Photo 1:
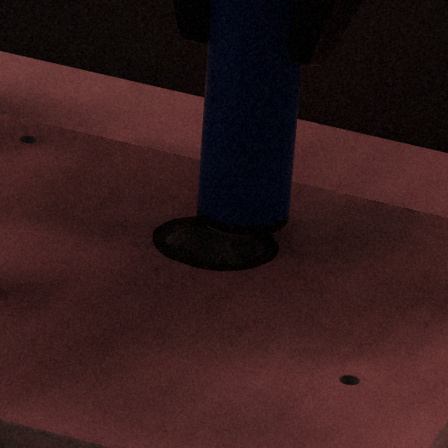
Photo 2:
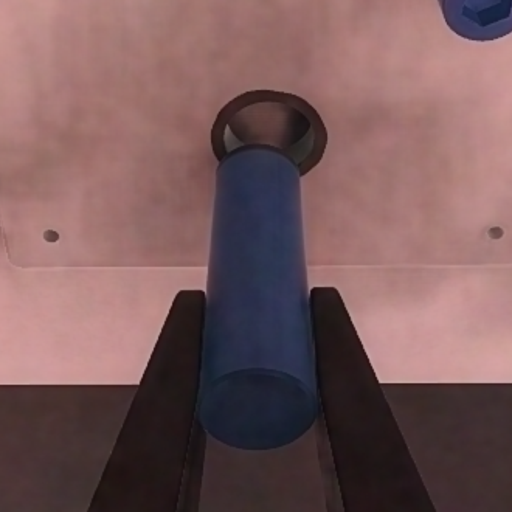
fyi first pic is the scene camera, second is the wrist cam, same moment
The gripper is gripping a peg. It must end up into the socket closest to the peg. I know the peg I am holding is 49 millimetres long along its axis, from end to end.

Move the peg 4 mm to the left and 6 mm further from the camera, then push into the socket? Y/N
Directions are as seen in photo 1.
No. That move goes the wrong way. Move the peg 4 mm to the left and 6 mm nearer to the camera. Then push it straight in.
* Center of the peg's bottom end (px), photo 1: [242, 217]
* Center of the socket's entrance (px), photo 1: [215, 242]
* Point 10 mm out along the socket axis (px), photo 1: [220, 189]
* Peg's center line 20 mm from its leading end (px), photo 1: [250, 111]
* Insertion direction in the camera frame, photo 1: [-0.10, 0.88, 0.47]
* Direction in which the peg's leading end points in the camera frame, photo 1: [-0.08, 0.87, 0.49]
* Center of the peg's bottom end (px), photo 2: [257, 176]
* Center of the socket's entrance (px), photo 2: [269, 139]
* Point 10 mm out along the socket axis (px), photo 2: [269, 173]
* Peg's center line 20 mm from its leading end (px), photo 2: [257, 252]
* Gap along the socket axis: 3 mm
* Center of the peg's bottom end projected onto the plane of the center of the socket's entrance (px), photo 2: [257, 168]
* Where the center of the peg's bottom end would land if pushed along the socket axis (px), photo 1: [241, 231]
